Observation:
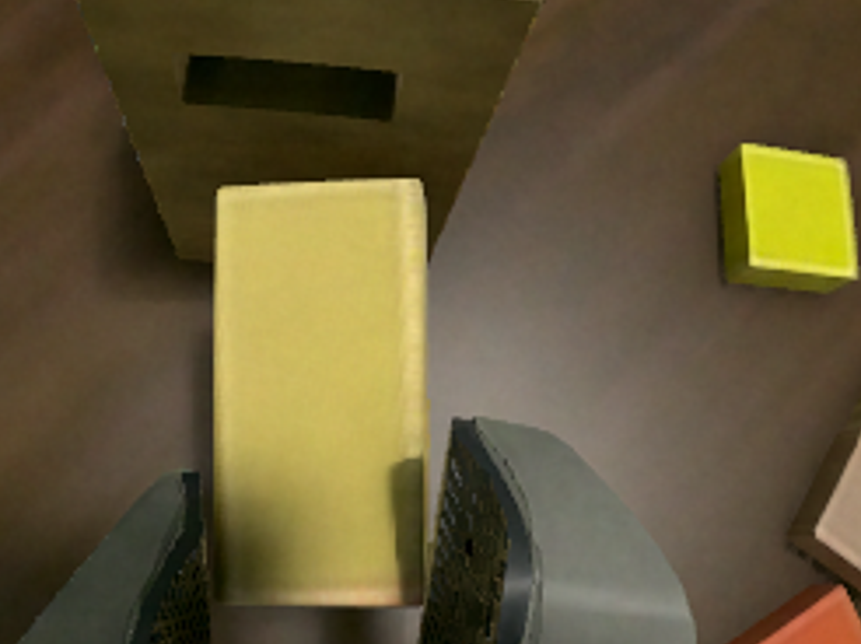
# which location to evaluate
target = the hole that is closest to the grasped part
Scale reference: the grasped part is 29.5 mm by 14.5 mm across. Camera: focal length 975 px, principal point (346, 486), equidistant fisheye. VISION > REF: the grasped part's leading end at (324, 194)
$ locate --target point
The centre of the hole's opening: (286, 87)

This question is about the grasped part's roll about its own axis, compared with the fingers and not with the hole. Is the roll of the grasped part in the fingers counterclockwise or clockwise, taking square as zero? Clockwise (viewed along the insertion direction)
counterclockwise
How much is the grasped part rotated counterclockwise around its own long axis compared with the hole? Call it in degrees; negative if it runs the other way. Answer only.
10
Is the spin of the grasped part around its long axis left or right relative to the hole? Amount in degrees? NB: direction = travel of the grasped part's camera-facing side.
10° left
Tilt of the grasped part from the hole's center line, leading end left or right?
left
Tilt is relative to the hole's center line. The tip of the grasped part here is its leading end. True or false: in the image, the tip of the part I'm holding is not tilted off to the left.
False
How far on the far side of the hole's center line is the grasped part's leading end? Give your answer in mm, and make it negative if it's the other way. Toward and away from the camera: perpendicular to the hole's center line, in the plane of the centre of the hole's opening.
16
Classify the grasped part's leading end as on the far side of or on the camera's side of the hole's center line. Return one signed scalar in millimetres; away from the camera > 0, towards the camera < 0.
16
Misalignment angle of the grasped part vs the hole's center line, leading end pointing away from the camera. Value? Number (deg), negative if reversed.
-4
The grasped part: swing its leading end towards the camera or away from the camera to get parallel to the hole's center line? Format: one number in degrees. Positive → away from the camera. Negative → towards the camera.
4
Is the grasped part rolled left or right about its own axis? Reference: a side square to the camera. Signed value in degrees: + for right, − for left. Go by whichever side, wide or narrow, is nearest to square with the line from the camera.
-9
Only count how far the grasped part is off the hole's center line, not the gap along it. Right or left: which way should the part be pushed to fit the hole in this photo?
It should be pushed to the left.
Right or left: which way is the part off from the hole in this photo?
It's off to the right.
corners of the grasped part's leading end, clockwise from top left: (215, 185), (421, 176), (426, 204), (238, 211)
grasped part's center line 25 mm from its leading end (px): (324, 360)
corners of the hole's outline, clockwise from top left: (168, 53), (403, 72), (393, 122), (181, 103)
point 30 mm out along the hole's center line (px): (260, 297)
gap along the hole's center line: 9 mm
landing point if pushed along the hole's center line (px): (330, 141)
